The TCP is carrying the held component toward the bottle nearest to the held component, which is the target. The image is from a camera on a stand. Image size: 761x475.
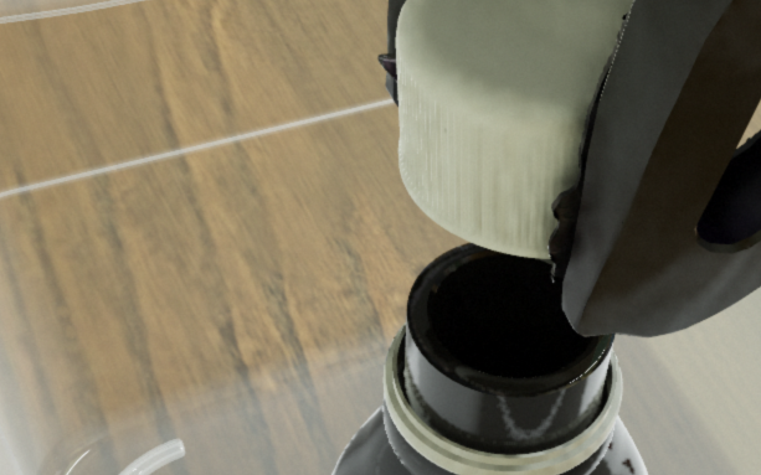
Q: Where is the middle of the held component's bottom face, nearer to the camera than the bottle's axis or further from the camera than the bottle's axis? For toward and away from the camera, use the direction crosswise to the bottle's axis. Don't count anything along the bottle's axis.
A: Nearer
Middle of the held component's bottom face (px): (550, 159)
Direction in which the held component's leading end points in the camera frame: [-0.07, 0.67, 0.74]
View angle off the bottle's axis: 41.0°
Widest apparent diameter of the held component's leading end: 301 px
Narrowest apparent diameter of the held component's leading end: 189 px
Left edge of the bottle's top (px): (407, 295)

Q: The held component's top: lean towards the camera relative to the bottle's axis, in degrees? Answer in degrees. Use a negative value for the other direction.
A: -3.8

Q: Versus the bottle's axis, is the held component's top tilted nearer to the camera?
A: No
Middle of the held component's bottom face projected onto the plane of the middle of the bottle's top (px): (525, 331)
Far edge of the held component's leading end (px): (563, 72)

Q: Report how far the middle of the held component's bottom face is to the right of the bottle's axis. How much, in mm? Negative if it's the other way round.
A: 1.7

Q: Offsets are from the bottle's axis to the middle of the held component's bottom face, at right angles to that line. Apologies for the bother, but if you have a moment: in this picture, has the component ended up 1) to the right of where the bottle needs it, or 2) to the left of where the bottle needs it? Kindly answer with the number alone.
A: 1
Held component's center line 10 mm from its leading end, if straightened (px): (562, 79)

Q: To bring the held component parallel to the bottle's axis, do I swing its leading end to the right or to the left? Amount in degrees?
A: 4.8° left

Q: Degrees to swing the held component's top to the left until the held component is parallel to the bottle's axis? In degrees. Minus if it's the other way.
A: -4.8
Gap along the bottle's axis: 26.7 mm
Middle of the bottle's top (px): (513, 311)
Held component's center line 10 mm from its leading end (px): (554, 74)
